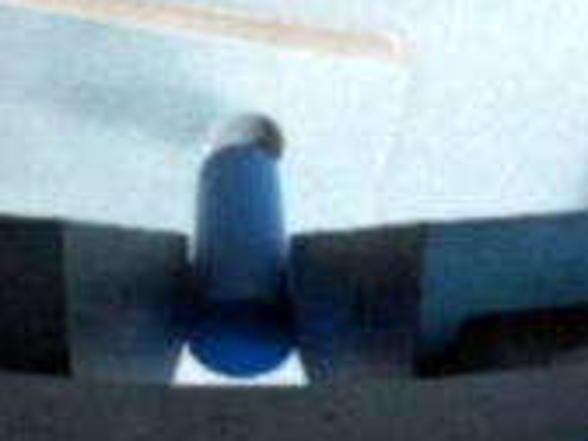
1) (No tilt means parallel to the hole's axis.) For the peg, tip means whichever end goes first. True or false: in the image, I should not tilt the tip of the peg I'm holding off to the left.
False
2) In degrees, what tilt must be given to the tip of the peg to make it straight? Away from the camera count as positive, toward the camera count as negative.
-5.1°
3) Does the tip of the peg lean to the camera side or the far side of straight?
It leans to the far side, by 5.1°.
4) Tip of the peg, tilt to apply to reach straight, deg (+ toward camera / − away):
5.1°
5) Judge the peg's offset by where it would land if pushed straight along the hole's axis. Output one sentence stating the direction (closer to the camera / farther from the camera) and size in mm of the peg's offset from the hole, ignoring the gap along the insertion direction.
The peg is 4 mm closer to the camera.
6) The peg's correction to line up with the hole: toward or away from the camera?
Away
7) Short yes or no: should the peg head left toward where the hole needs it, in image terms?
No
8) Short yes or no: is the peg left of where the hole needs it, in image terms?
Yes
